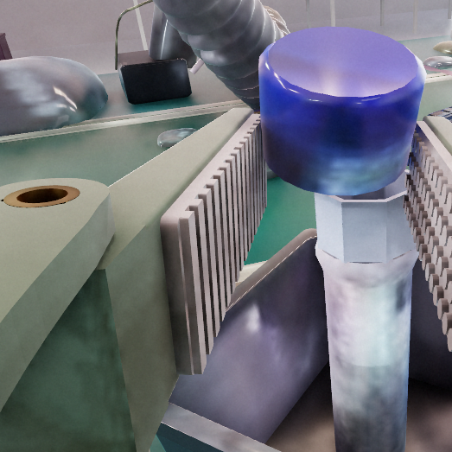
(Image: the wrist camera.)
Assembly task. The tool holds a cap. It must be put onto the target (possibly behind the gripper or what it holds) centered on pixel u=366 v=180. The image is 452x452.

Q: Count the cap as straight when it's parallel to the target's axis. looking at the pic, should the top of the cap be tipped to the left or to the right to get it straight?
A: left
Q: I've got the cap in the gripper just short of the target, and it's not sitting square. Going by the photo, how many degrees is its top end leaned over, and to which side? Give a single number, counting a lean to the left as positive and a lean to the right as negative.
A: -6.8°
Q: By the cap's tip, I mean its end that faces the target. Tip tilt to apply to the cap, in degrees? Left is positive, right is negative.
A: -6.8°
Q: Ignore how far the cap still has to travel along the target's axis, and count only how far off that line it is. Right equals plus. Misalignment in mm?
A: -7.4 mm
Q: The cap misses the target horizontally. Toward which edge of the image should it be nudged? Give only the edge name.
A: right
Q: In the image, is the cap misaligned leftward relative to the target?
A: Yes
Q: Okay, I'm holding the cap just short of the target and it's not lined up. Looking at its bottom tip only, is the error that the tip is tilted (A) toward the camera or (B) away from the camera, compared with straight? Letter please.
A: B
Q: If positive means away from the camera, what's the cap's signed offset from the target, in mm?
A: -13.2 mm
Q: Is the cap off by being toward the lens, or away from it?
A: Toward the lens, 13.2 mm.
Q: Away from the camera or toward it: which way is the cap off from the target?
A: toward
